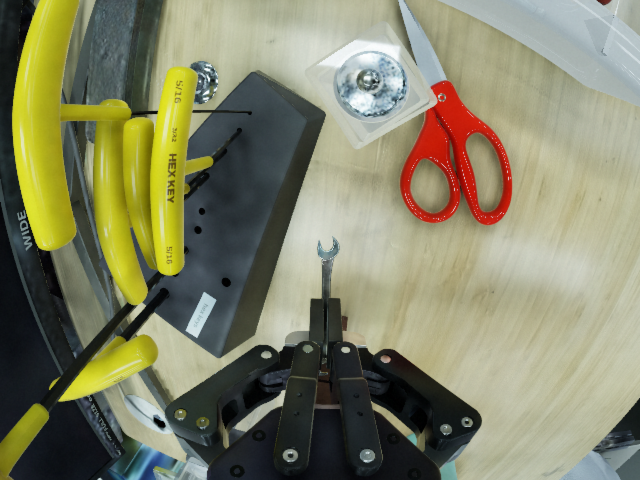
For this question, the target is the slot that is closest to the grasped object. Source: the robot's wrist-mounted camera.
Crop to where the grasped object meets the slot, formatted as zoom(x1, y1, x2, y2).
zoom(280, 310, 380, 410)
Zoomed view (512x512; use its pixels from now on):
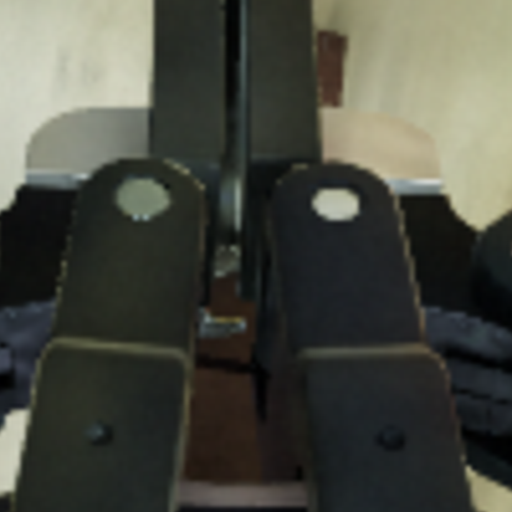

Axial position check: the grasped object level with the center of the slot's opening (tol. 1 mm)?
Yes

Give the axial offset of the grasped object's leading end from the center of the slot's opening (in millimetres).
0.8 mm

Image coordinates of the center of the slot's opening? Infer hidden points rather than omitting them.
(234, 366)

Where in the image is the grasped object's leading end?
(211, 336)

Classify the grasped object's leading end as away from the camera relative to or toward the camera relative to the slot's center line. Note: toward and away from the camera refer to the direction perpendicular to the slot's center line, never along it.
Away

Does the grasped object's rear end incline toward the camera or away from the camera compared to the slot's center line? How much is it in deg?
Away, 14.0°

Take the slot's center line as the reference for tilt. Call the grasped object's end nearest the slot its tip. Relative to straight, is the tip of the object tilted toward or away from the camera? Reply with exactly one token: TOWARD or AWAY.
TOWARD

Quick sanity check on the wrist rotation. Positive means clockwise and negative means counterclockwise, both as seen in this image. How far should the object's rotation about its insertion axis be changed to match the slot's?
11.9°

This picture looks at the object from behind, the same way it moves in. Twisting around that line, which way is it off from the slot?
Counterclockwise.

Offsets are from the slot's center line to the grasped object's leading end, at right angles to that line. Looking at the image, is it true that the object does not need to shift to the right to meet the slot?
No

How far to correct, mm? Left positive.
-3.0 mm

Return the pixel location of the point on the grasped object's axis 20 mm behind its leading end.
(220, 199)

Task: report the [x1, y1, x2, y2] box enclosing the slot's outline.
[186, 352, 281, 379]

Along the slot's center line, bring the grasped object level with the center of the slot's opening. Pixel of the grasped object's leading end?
(211, 340)

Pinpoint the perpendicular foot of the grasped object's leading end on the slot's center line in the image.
(234, 362)
